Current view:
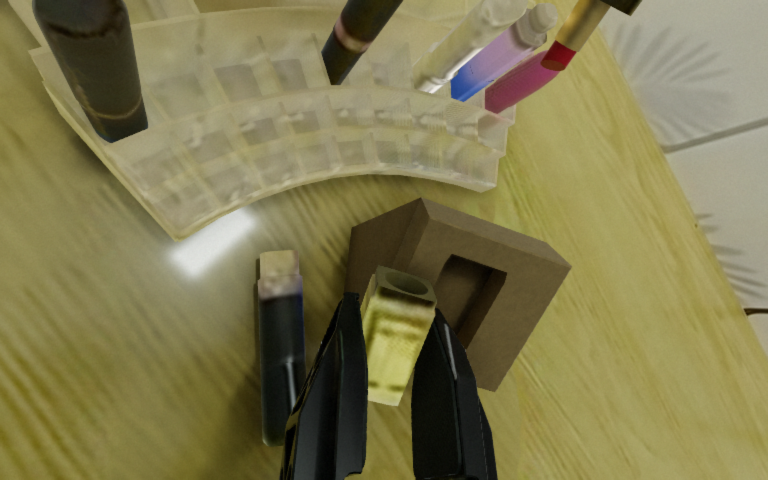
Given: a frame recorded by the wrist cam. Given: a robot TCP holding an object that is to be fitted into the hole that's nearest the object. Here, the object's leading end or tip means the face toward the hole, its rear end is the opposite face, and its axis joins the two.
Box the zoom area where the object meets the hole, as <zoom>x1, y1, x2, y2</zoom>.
<zoom>170, 60, 590, 480</zoom>
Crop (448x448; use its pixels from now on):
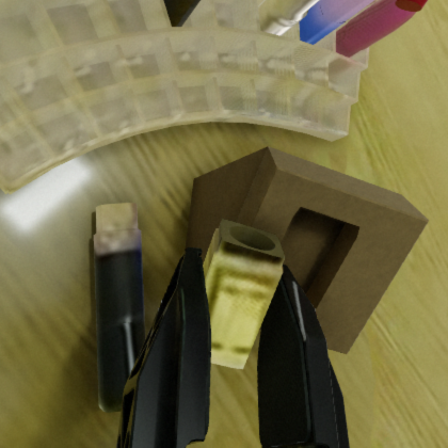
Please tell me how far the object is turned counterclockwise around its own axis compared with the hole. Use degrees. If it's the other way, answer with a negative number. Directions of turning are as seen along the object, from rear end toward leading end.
+2
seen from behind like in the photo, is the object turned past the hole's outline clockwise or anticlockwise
anticlockwise
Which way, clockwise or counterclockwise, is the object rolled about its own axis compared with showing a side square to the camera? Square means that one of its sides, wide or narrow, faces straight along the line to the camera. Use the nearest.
Clockwise
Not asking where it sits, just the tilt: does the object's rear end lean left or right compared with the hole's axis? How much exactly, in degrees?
Right, 2 deg
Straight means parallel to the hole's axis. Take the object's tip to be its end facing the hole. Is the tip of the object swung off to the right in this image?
No.
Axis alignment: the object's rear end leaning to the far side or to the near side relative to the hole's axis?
Near side
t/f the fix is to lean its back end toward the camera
false
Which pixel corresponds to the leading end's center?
[230, 276]
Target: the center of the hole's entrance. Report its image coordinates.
[304, 267]
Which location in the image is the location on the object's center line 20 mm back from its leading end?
[233, 308]
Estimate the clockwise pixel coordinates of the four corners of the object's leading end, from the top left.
[219, 216], [278, 234], [240, 331], [184, 316]
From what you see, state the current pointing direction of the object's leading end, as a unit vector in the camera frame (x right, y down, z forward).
[-0.05, -0.29, 0.96]
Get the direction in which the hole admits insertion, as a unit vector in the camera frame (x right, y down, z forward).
[-0.03, -0.38, 0.92]
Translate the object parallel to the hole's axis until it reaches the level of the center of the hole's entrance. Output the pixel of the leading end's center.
[229, 270]
